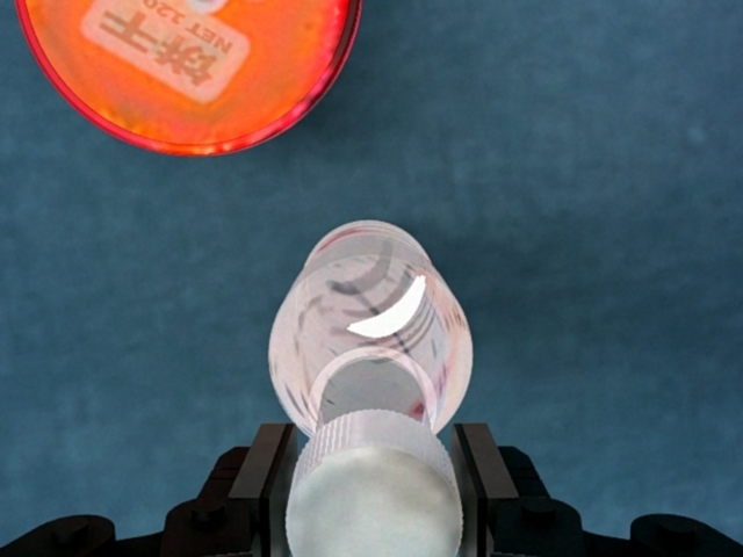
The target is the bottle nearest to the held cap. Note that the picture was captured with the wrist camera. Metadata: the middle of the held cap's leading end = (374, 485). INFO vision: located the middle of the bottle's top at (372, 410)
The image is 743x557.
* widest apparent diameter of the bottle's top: 131 px
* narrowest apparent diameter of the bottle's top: 124 px
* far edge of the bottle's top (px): (374, 472)
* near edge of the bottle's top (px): (370, 346)
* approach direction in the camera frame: [-0.01, -0.16, 0.99]
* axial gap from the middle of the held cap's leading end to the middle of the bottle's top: 0.0340 m
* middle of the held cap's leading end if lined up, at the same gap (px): (374, 466)
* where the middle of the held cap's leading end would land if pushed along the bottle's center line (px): (372, 426)
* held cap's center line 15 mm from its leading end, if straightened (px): (375, 520)

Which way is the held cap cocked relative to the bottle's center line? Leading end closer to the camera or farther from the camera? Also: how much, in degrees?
closer, 0.8 degrees

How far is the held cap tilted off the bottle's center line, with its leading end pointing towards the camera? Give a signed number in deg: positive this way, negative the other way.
+0.8

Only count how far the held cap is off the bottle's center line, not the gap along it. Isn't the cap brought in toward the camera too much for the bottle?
No

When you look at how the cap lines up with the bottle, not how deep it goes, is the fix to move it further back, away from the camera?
No
